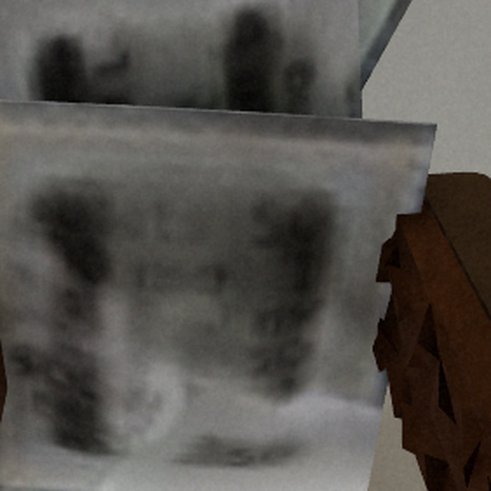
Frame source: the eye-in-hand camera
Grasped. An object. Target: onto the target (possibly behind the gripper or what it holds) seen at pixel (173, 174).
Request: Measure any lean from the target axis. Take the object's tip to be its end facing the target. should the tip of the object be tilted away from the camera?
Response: yes
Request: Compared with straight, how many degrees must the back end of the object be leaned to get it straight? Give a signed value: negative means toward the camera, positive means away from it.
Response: -7.9°
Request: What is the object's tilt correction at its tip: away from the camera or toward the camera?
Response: The tip needs 7.9° away from the camera.
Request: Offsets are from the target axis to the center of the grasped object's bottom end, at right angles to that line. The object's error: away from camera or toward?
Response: Away from the camera.
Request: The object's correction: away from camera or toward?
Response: Toward the camera.
